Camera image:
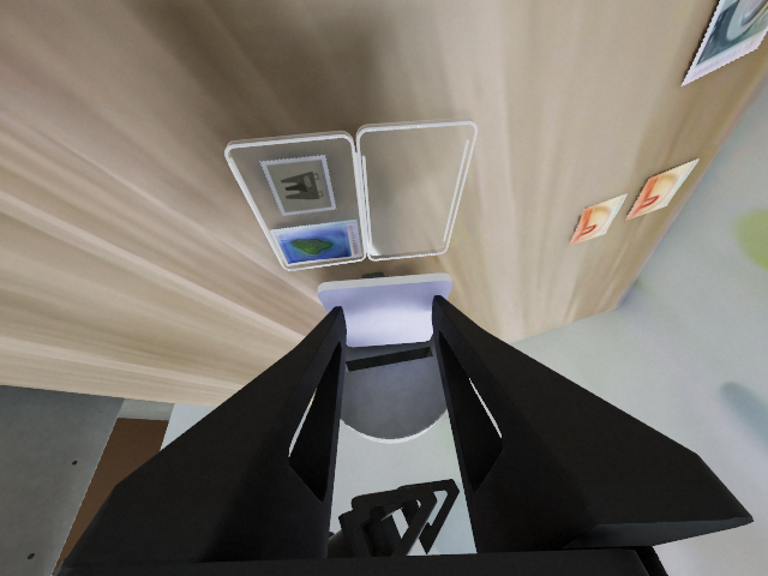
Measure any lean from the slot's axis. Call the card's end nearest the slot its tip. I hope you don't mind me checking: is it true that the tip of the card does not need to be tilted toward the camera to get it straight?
No
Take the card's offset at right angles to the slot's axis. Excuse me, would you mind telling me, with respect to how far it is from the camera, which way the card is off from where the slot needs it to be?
Too far from the camera
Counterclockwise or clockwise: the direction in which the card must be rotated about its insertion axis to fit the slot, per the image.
counterclockwise
